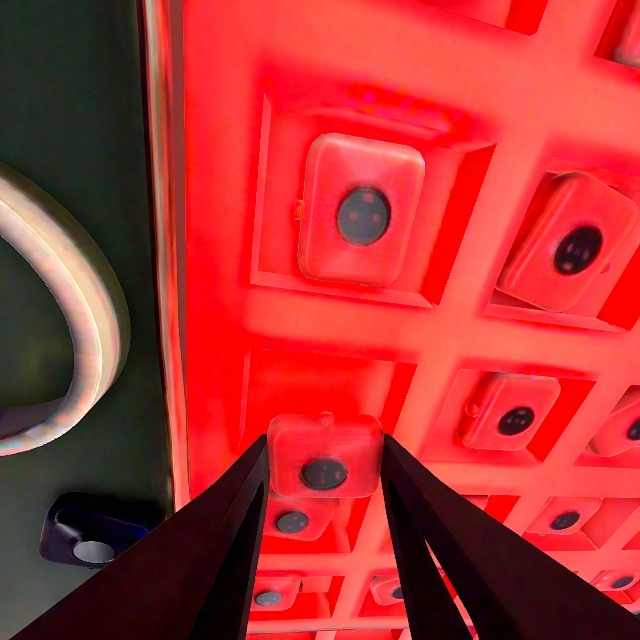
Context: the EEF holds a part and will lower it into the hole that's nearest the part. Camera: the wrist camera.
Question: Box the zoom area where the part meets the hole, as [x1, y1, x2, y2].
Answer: [170, 220, 540, 590]
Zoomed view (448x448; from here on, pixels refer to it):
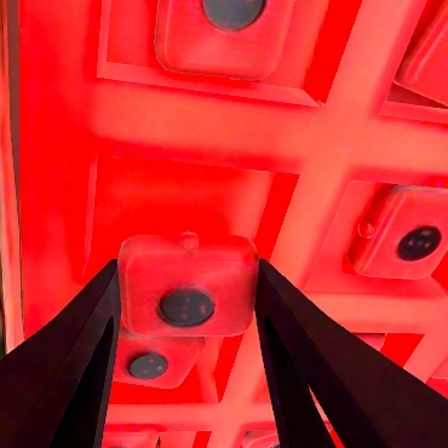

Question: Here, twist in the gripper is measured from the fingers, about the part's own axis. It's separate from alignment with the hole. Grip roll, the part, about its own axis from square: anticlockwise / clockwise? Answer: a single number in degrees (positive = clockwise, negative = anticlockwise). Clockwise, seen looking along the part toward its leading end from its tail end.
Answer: 0.7

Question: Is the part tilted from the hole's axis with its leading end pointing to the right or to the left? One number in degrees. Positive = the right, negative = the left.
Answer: 5.2

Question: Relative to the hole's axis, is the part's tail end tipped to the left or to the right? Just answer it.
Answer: left

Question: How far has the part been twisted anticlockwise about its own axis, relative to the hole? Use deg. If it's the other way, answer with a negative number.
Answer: 9.0

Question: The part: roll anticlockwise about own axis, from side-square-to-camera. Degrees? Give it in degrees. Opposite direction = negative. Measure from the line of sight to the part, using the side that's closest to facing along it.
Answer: -1.8

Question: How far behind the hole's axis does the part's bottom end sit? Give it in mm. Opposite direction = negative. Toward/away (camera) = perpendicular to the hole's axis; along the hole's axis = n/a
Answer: 14.1

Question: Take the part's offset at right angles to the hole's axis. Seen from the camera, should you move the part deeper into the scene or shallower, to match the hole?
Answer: Shallower

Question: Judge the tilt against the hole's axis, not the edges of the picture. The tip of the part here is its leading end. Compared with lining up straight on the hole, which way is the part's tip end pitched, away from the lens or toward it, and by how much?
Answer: Away from the lens, 3.1°

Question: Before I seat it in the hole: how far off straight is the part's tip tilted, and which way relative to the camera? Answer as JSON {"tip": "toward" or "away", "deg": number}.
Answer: {"tip": "away", "deg": 3.1}
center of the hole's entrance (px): (186, 229)
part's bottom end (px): (187, 276)
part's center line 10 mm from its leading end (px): (188, 303)
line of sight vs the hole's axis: 42.2°
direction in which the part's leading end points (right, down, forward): [0.00, -0.37, 0.93]
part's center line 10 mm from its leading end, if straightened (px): (191, 304)
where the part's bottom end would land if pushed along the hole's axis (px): (185, 263)
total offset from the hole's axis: 14.2 mm
